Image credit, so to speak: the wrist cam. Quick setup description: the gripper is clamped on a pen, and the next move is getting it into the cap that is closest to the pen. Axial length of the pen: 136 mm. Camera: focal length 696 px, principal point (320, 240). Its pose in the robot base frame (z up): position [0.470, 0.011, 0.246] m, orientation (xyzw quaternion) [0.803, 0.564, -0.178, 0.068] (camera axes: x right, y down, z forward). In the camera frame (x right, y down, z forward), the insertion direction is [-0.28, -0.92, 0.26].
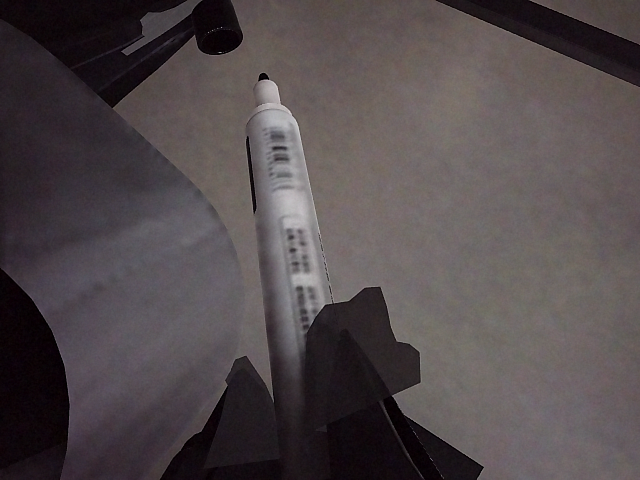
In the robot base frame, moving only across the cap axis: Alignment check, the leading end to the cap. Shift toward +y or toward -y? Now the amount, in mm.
-y, 8.9 mm
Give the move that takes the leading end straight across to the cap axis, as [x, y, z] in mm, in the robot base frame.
[-0.2, -8.9, 3.5]
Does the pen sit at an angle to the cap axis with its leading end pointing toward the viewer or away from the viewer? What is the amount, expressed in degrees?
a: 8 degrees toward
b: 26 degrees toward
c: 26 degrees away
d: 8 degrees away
c
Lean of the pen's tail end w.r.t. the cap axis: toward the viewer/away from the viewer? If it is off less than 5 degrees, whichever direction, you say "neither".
toward
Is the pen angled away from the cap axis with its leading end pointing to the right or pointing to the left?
right
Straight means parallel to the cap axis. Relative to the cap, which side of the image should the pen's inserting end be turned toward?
Left
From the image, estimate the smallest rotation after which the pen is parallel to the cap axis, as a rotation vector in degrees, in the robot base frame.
[0, 27, -4]
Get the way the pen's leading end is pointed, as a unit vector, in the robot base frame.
[-0.86, -0.07, -0.50]
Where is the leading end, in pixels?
(263, 74)
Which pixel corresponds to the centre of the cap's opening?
(220, 42)
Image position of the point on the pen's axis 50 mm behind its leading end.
(280, 187)
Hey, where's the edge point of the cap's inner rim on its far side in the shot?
(224, 52)
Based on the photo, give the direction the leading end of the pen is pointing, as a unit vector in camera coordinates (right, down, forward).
[-0.14, -0.73, 0.67]
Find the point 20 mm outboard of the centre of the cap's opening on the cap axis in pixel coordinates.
(236, 98)
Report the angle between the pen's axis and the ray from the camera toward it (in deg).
34 degrees
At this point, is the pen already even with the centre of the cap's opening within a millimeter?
no
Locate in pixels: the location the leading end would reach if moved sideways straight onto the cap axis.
(232, 83)
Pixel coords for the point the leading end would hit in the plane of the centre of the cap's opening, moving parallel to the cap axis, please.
(250, 33)
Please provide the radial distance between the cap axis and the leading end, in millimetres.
9.6 mm
